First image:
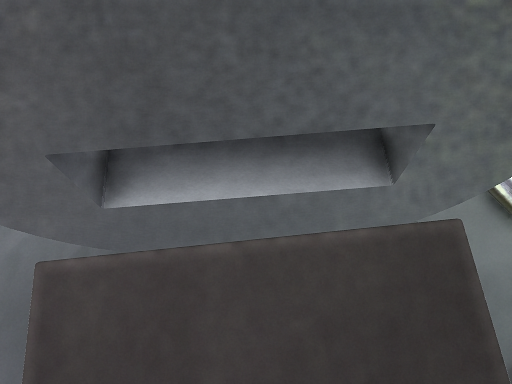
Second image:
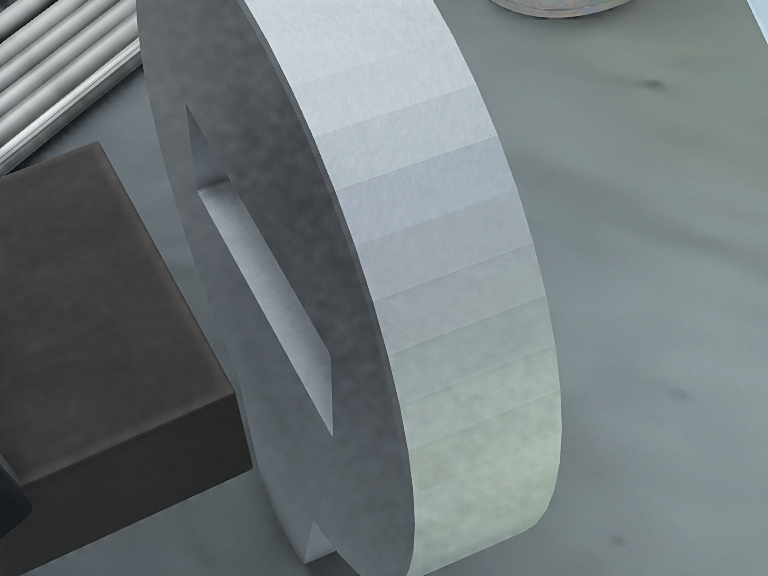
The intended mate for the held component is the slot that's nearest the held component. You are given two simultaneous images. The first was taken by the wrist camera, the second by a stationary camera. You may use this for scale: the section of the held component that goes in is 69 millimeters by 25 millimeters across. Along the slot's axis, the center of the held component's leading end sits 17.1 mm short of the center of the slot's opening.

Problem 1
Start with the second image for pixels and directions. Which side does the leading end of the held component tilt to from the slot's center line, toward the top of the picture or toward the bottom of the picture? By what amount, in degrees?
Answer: 3° up

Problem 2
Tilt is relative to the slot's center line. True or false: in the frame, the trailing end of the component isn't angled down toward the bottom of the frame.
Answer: False

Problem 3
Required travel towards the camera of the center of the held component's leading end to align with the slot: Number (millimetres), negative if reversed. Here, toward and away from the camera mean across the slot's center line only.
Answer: 0.4

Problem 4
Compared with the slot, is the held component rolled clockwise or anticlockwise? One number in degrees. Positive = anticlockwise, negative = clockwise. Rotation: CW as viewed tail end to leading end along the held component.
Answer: 1

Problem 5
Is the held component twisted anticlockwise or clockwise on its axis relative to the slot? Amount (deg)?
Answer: 1° anticlockwise

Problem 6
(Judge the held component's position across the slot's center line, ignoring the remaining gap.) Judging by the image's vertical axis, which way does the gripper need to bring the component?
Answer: Up

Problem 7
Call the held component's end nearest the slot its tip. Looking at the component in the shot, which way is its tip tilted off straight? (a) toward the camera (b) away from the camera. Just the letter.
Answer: a

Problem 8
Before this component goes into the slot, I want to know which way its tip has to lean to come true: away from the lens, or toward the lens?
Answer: Away from the lens
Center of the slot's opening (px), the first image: (244, 172)
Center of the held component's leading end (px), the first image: (251, 254)
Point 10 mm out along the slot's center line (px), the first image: (247, 217)
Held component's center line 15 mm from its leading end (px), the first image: (259, 338)
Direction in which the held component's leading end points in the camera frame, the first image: [-0.09, -0.93, 0.35]
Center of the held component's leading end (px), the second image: (173, 297)
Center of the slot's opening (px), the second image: (256, 264)
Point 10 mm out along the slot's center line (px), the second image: (207, 281)
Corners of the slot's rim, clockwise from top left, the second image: (185, 102), (330, 355), (333, 438), (197, 191)
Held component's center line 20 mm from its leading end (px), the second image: (73, 339)
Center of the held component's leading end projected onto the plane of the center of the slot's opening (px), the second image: (257, 268)
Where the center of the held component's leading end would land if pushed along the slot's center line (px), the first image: (245, 174)

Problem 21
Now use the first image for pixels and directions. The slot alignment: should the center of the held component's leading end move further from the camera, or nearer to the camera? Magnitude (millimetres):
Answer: 0.8 mm nearer
